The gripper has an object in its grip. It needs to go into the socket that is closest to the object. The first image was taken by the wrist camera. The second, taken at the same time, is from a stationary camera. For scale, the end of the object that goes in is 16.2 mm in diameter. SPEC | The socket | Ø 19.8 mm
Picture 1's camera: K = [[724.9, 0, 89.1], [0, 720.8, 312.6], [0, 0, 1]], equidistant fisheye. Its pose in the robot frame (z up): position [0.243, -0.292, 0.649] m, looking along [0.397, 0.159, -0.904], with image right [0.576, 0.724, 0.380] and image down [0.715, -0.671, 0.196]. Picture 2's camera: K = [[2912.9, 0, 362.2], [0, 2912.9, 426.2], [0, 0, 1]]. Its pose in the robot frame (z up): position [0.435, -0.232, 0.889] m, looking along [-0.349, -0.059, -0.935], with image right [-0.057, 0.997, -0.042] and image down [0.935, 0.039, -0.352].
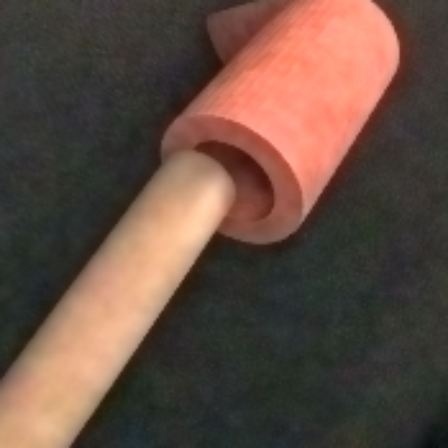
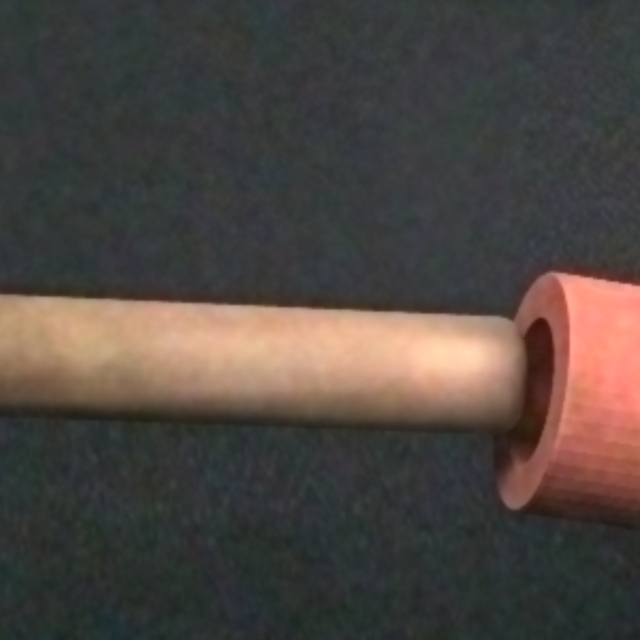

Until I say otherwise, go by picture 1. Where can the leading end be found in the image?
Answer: [204, 173]
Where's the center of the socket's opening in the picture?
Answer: [229, 182]
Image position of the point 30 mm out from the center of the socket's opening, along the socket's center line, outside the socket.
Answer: [147, 286]
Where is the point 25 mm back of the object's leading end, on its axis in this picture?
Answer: [139, 268]
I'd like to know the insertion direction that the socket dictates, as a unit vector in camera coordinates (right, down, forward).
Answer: [0.57, -0.70, 0.43]
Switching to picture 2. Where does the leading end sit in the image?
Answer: [516, 376]
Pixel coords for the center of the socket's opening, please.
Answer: [530, 391]
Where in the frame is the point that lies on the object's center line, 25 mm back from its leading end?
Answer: [333, 370]
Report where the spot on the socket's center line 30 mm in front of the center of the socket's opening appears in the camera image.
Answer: [310, 357]
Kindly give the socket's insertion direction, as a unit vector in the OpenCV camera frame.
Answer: [0.96, 0.14, 0.23]
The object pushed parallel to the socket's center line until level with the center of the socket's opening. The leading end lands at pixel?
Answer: [521, 376]
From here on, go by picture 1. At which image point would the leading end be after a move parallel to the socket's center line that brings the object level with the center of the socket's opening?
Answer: [206, 171]
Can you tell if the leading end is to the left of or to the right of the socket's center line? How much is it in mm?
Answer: 5 mm left
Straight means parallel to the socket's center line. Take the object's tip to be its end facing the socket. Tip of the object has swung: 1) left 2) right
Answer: 1
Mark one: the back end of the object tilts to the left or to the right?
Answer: right
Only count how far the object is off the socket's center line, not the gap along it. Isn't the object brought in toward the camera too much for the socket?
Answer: No
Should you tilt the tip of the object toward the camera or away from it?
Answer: away
